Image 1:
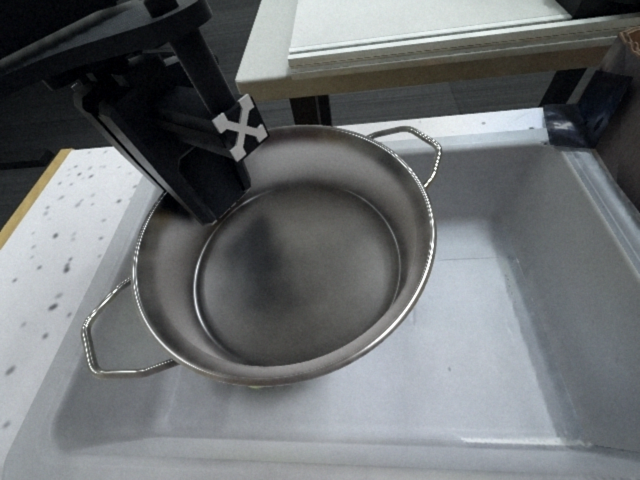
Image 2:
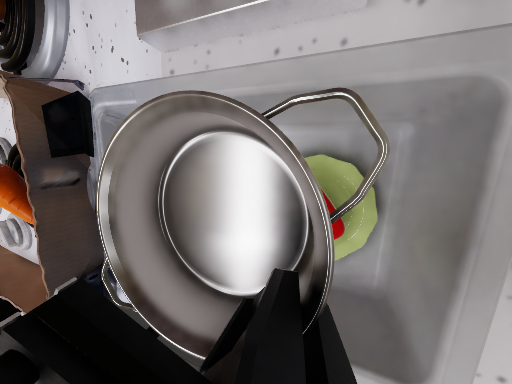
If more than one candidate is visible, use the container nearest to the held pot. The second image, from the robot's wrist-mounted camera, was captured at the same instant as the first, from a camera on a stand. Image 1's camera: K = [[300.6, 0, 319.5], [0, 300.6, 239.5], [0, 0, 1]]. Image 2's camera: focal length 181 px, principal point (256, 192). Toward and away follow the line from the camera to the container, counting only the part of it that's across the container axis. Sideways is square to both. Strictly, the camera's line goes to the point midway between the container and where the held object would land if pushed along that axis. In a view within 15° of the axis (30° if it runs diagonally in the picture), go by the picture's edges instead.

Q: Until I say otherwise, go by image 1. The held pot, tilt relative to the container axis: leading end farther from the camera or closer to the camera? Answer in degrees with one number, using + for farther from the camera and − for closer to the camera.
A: 0

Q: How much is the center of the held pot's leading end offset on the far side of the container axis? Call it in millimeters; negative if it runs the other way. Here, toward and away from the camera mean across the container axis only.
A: -8.8

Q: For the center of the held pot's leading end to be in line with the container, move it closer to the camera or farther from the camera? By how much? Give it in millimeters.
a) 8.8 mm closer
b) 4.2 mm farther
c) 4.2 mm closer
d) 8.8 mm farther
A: d
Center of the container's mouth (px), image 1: (346, 266)
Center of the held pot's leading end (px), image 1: (295, 262)
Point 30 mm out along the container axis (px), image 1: (342, 231)
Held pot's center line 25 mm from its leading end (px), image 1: (280, 225)
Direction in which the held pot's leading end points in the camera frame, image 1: [0.13, 0.54, 0.83]
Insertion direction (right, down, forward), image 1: [0.13, 0.55, 0.83]
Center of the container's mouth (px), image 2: (223, 219)
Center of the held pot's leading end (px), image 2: (225, 217)
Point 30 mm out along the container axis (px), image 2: (194, 236)
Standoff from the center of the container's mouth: 29.6 mm
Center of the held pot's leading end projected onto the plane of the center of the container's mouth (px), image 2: (249, 204)
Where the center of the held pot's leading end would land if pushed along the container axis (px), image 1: (307, 292)

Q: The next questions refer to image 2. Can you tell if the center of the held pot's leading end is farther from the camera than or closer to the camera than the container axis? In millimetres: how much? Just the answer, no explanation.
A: Closer, 22.8 mm

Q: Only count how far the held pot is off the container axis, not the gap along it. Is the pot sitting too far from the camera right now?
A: No

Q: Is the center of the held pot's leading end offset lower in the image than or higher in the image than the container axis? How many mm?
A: Higher, 0.7 mm
